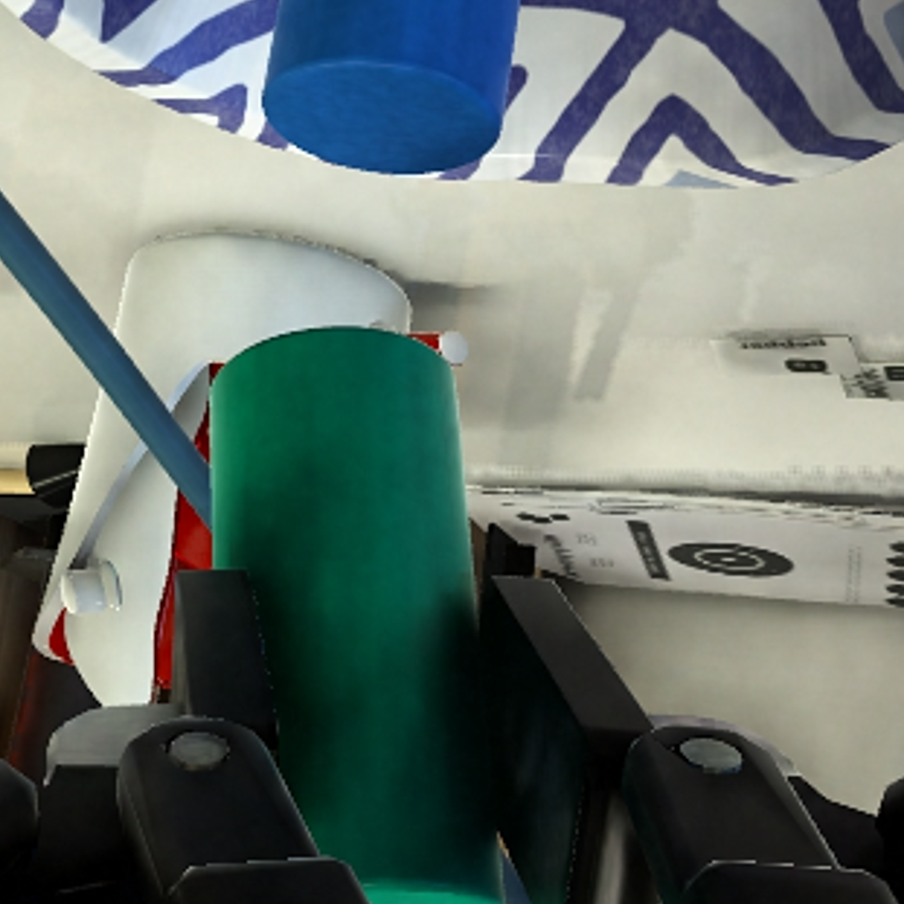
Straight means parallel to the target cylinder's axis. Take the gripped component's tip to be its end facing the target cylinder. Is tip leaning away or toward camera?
away
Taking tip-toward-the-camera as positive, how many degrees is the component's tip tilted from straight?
-13 degrees
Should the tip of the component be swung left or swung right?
It should be swung right.
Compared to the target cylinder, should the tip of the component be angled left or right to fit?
Right.
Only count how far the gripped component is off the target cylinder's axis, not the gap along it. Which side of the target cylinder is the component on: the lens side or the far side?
the lens side
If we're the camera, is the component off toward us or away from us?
toward us
